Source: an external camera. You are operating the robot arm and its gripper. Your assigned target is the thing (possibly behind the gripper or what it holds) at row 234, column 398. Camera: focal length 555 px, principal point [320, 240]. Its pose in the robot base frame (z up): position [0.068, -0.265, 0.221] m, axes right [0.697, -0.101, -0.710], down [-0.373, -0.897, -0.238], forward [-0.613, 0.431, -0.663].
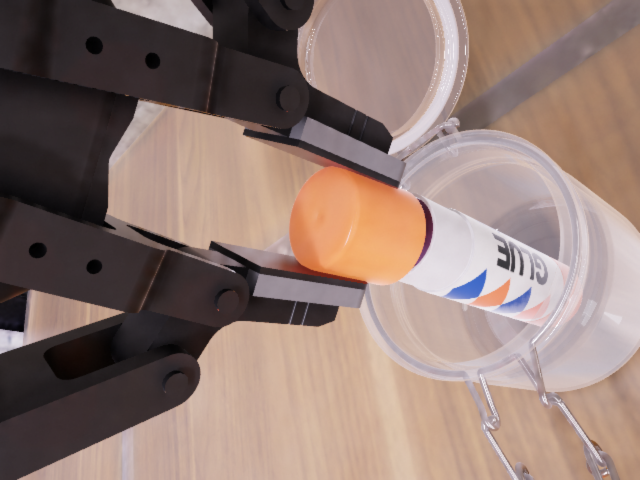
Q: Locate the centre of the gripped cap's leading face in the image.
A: [387, 236]
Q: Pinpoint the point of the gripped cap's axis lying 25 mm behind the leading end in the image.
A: [318, 216]
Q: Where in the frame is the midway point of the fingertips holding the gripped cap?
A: [343, 223]
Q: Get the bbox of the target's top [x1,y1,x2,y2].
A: [364, 191, 435, 278]
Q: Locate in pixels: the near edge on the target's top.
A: [431, 247]
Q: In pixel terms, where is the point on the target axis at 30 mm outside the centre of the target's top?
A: [322, 204]
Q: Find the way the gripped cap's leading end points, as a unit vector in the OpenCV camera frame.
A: [0.76, 0.19, 0.62]
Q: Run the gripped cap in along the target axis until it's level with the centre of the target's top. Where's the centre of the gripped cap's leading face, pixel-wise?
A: [396, 239]
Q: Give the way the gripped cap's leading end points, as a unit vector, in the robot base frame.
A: [0.08, 0.01, -1.00]
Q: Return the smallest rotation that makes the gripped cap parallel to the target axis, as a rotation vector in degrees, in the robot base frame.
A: [-1, 5, 0]
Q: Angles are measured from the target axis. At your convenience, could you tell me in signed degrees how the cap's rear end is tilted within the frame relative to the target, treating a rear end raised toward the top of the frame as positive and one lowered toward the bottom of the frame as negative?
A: -4°
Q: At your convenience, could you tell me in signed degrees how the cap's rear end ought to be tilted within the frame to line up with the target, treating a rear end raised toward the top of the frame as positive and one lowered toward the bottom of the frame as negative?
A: +4°
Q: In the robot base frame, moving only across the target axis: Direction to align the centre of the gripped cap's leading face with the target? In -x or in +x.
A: +x
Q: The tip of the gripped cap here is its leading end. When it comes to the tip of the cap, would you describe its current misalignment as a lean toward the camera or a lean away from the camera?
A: Toward
